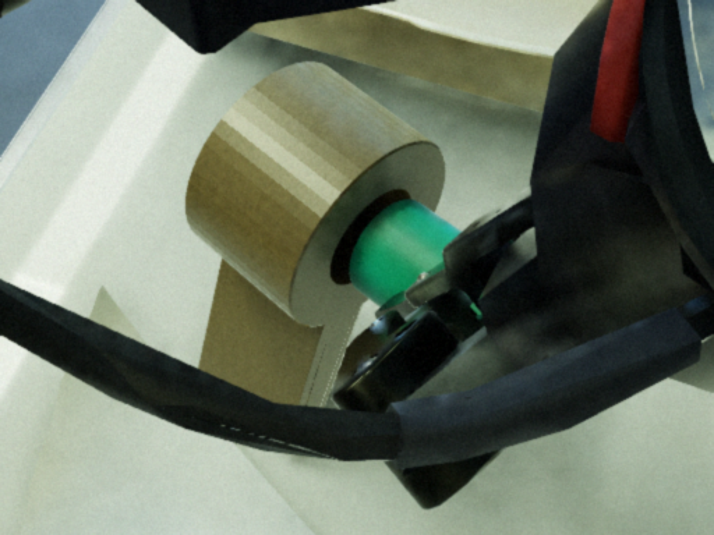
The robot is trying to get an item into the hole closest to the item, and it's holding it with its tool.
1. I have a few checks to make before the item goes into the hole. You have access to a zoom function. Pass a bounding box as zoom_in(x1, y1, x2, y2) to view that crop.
zoom_in(240, 110, 520, 390)
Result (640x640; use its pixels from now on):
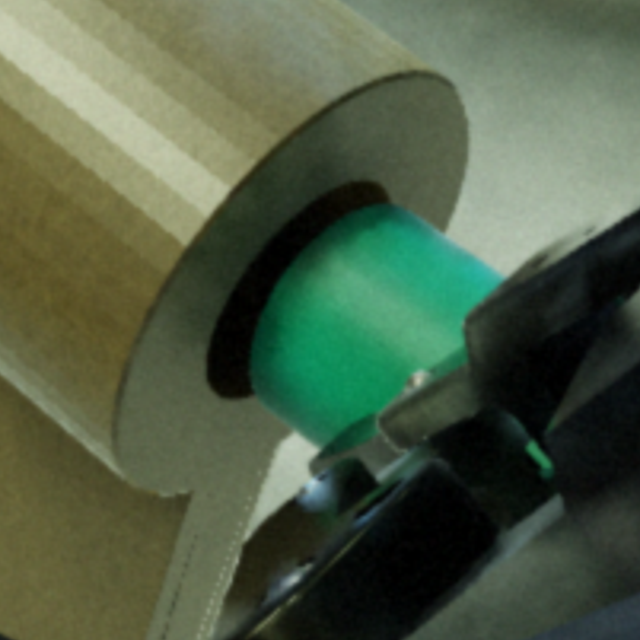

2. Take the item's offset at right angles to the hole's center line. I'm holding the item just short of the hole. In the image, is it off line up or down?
up

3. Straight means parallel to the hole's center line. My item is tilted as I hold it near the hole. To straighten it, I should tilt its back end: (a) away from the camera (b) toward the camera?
a

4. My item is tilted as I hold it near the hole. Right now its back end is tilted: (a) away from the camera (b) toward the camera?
b

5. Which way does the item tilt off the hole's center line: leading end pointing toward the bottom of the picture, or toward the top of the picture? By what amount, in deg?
Down, 2 degrees

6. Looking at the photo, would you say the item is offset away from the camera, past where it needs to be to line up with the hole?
No

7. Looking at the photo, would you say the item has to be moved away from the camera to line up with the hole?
Yes

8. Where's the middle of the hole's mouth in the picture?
(300, 291)

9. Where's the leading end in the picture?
(336, 310)

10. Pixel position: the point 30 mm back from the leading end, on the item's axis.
(519, 440)

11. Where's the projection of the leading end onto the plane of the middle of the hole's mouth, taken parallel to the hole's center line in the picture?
(295, 277)

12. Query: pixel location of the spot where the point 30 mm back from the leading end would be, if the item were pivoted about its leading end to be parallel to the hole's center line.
(525, 457)
